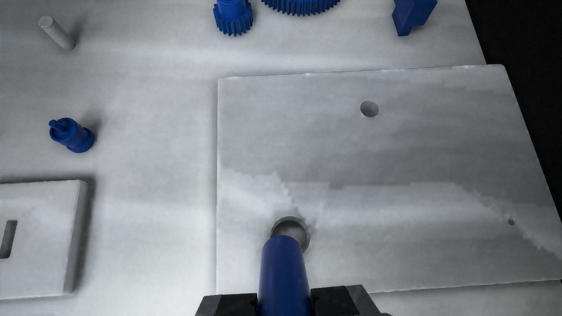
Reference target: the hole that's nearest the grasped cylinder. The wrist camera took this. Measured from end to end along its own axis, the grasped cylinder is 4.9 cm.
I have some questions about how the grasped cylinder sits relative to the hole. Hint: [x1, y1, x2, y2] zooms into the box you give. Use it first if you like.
[180, 116, 380, 316]
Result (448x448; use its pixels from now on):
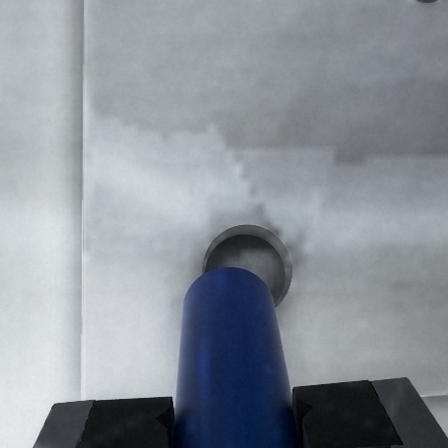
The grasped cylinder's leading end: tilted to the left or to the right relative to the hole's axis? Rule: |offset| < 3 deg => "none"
none
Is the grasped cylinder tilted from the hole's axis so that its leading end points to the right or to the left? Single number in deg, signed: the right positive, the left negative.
-0.9
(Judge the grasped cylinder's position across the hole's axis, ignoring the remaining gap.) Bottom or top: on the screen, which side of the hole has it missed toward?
bottom
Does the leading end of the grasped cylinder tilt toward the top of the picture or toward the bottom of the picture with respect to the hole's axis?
Up
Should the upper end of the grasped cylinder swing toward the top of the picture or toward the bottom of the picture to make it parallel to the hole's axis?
Up
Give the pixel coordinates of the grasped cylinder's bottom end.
(228, 308)
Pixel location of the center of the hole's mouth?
(247, 269)
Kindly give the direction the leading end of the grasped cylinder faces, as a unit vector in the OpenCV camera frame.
[-0.03, -0.18, 0.98]
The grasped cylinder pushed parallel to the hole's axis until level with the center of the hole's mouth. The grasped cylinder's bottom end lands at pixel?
(227, 309)
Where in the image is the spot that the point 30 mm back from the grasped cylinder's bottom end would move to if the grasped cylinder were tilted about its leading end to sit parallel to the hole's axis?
(231, 302)
